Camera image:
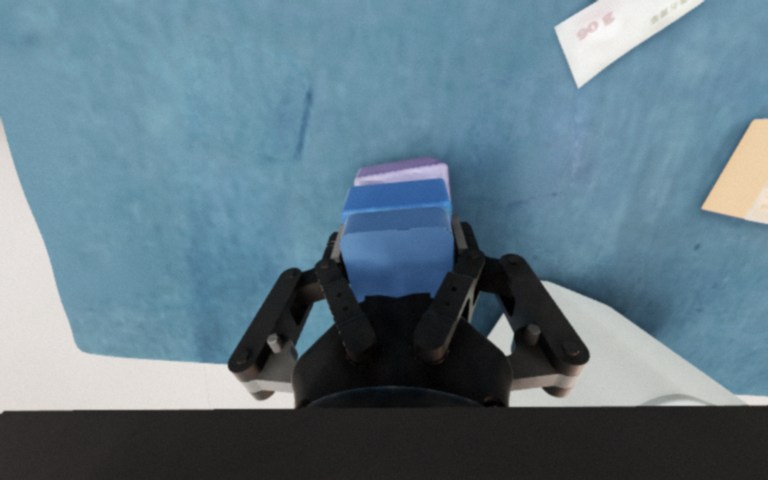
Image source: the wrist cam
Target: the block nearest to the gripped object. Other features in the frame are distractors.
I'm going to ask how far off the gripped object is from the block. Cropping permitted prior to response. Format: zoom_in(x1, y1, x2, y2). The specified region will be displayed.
zoom_in(300, 100, 520, 320)
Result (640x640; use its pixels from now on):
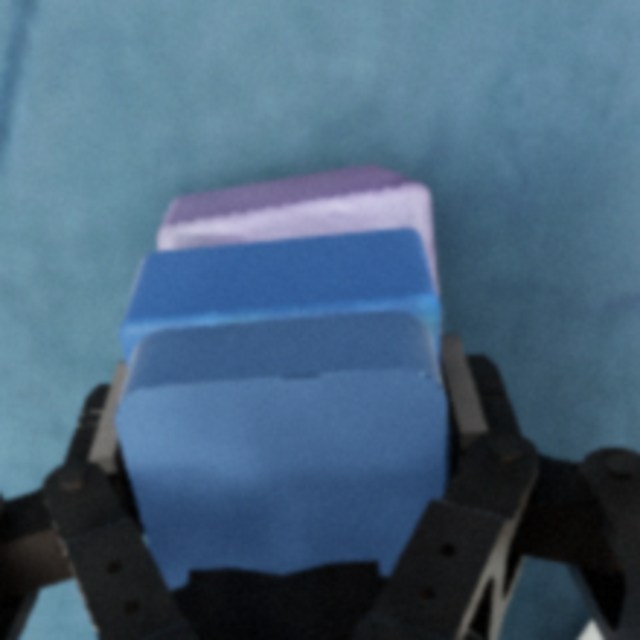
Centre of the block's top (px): (311, 340)
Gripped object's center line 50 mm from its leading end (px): (289, 496)

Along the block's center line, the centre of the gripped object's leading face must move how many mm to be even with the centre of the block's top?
Hard to tell at this size: roughly 1 to 24 mm. A closer look would help.
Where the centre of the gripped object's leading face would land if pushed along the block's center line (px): (286, 340)
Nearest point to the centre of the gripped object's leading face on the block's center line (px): (317, 357)

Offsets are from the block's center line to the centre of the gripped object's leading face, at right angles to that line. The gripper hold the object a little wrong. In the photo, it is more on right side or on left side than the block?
Left side

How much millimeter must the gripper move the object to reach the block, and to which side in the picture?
6.2 mm to the right

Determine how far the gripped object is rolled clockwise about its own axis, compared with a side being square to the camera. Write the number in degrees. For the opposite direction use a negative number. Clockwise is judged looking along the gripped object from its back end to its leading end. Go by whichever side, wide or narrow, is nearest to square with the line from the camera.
-6

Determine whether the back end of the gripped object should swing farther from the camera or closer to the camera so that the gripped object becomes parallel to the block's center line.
Closer

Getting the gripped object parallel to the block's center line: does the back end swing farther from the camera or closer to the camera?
Closer
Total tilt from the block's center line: 17°
